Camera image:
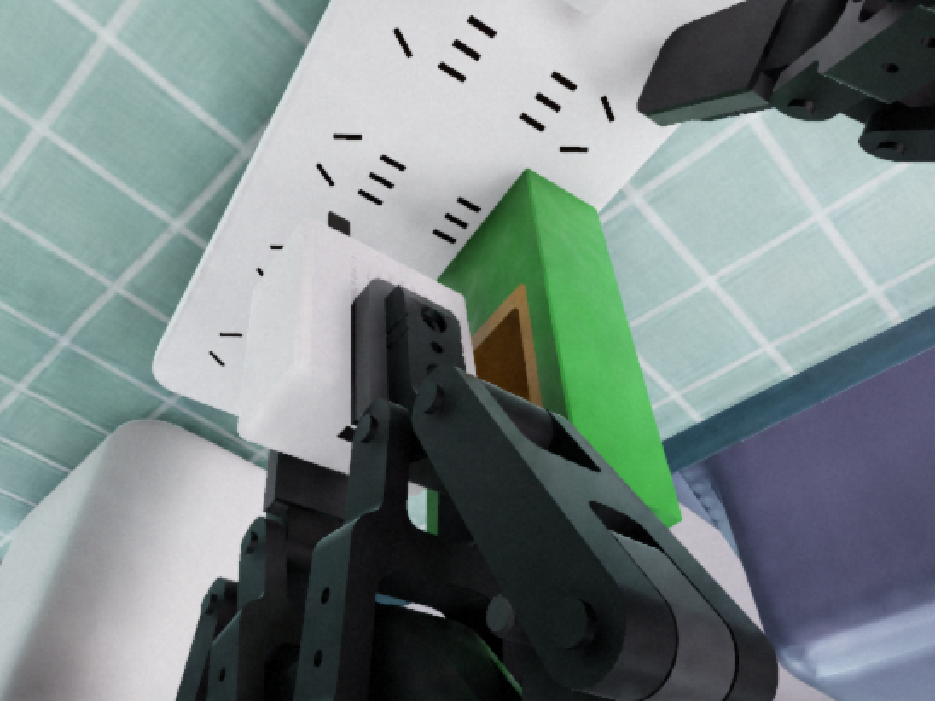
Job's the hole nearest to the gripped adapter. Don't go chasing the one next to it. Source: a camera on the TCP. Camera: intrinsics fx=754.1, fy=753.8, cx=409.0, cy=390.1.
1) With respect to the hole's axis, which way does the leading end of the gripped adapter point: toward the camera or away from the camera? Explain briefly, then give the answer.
If it were straight, the gripped adapter would be seen about 66° from end-on
It's seen about 59° from end-on
Its back end leans 66 - 59 = 7° toward the camera, so its leading end points away from the camera
Answer: away
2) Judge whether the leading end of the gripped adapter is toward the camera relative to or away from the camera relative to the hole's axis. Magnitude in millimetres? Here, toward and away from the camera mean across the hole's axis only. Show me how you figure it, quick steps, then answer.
Leading end at [442, 394], hole at [487, 413]
Gap along the axis ≈ 4.4 mm
Pushed straight in, it lands at [457, 400]
Its miss has a component of 32.8 px away from the camera
Scale that way ≈ 1.85 px/mm
Offset = 32.8 / 1.85 = 17.7 mm
Answer: away, 17.7 mm
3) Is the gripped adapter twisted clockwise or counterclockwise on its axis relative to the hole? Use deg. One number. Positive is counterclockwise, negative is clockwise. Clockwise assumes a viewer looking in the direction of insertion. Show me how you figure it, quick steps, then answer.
Across its leading end, its midline runs from [410, 423] to [478, 361]
Matched to the hole, that would run from [410, 423] to [478, 361]
So it's rolled about 0°
Answer: 0
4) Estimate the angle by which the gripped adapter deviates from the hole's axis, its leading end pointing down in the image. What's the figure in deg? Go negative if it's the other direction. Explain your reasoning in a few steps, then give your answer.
Leading end at [442, 394]
30 mm back along its center line: [339, 349]
If it were straight, that would be at [335, 347]
The difference has a component of 0.7 px down in the image
At about 4.31 px/mm, that's 0.7 / 4.31 = 0.2 mm
Its back end leans asin(0.2 / 30) = 0° that way
Answer: 0
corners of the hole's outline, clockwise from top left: [517, 303], [538, 463], [455, 533], [450, 376]
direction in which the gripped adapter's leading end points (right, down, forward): [0.81, 0.34, 0.47]
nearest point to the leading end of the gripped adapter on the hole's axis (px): [471, 406]
